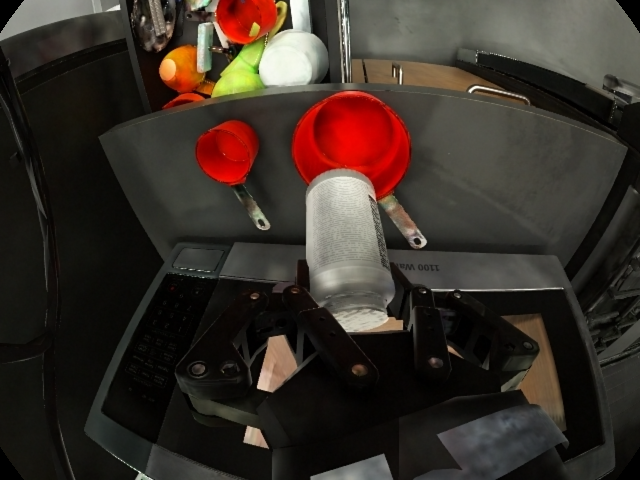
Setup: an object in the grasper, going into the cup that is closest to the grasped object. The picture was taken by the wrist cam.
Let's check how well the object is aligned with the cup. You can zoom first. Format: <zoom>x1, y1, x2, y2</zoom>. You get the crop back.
<zoom>220, 20, 550, 350</zoom>
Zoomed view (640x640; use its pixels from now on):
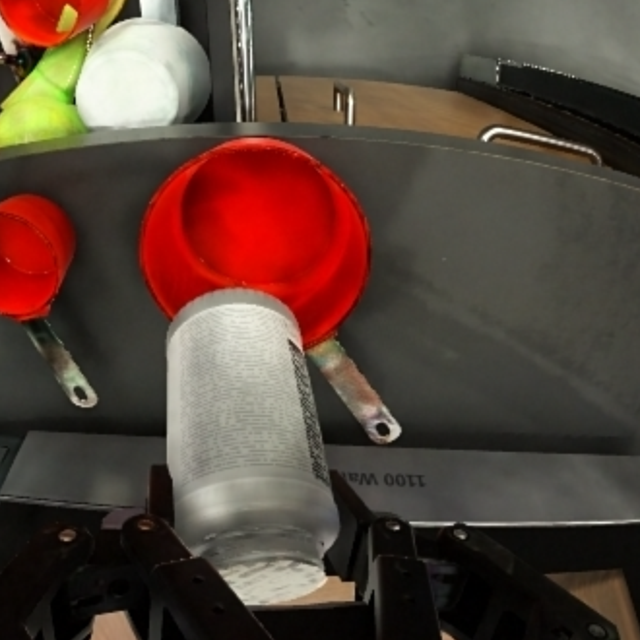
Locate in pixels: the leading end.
[232, 334]
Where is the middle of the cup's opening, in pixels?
[255, 261]
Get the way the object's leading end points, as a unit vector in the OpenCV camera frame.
[-0.03, -0.81, 0.59]
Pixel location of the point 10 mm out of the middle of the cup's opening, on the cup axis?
[254, 272]
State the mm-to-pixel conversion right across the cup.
2.6
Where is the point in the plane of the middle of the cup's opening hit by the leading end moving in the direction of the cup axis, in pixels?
[234, 317]
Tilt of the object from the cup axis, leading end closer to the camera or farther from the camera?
Closer
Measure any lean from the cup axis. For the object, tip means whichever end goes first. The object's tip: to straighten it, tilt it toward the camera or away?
Away, by 9.7°.
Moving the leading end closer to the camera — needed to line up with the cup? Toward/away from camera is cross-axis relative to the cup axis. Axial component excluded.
Yes
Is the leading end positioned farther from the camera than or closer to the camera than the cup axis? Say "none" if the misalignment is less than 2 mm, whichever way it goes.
Farther
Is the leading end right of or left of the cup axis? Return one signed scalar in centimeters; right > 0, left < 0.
-0.6
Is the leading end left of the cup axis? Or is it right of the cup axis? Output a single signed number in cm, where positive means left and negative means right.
0.6
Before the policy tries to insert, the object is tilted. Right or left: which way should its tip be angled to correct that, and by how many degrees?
Right, 9.2 degrees
